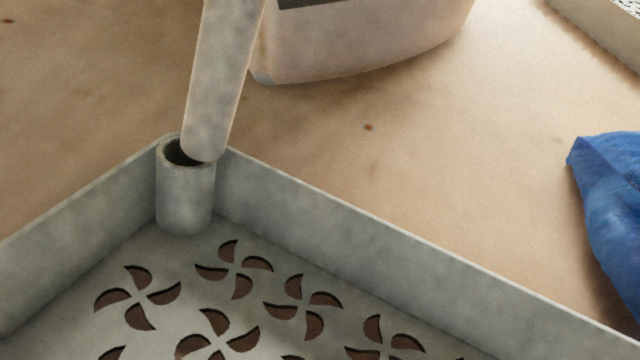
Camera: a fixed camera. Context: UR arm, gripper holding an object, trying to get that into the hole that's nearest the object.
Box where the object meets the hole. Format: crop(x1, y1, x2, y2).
crop(60, 0, 290, 230)
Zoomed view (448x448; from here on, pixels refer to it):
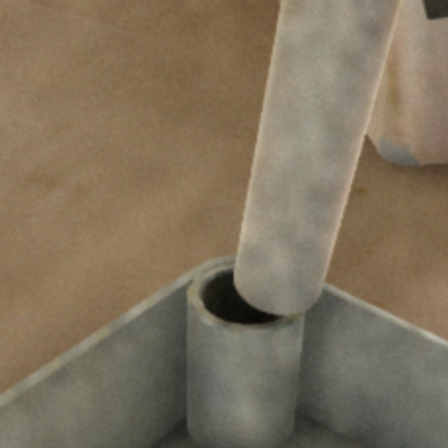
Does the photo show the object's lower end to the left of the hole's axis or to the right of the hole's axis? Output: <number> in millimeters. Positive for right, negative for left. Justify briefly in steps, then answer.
Lower end at [277, 282], hole at [247, 295]
Gap along the axis ≈ 2.2 mm
Pushed straight in, it lands at [277, 294]
Its miss has a component of 29.7 px right
Scale that way ≈ 7.31 px/mm
Offset = 29.7 / 7.31 = 4.1 mm
Final answer: 4.1
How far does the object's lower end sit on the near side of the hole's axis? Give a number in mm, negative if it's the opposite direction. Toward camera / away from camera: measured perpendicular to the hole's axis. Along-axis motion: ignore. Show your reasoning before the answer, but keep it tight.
Lower end at [277, 282], hole at [247, 295]
Gap along the axis ≈ 2.2 mm
Pushed straight in, it lands at [277, 294]
Its miss has a component of 2.8 px to the far side
Scale that way ≈ 4.3 px/mm
Offset = 2.8 / 4.3 = 0.7 mm
Final answer: -0.7
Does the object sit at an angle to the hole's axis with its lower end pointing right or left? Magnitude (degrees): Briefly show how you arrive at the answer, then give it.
Lower end at [277, 282]
30 mm back along its center line: [315, 118]
If it were straight, that would be at [292, 84]
The difference has a component of 23.9 px right
At about 8.52 px/mm, that's 23.9 / 8.52 = 2.8 mm
Its upper end leans asin(2.8 / 30) = 5° that way, so its lower end points left
Final answer: 5 degrees left
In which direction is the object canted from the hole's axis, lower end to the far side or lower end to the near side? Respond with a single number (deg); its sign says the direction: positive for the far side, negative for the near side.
12
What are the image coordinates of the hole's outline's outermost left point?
[200, 292]
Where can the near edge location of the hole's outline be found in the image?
[245, 323]
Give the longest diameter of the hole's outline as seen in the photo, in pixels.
91
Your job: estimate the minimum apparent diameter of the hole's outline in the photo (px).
53
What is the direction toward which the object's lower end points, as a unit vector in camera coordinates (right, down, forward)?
[-0.31, 0.60, 0.74]
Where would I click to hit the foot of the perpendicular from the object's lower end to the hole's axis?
[247, 283]
